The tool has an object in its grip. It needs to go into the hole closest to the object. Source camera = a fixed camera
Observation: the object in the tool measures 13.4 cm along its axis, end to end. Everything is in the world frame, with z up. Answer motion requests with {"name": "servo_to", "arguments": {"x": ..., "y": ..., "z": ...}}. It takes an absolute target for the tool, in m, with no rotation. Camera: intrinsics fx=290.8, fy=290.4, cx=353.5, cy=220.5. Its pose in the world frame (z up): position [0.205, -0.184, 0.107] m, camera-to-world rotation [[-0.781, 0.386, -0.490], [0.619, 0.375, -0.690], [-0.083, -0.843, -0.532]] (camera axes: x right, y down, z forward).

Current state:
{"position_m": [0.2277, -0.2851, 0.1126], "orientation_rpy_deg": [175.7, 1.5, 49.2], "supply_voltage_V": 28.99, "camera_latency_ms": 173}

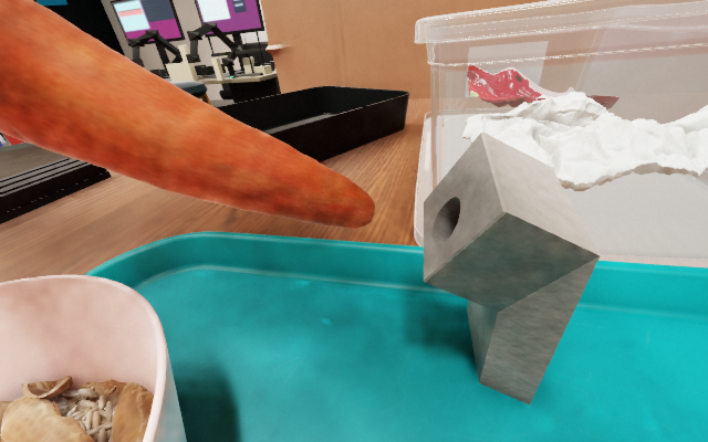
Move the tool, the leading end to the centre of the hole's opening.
{"name": "servo_to", "arguments": {"x": 0.2106, "y": -0.2756, "z": 0.1079}}
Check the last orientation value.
[175.7, 1.5, 49.2]
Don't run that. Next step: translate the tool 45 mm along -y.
{"name": "servo_to", "arguments": {"x": 0.2277, "y": -0.3301, "z": 0.1126}}
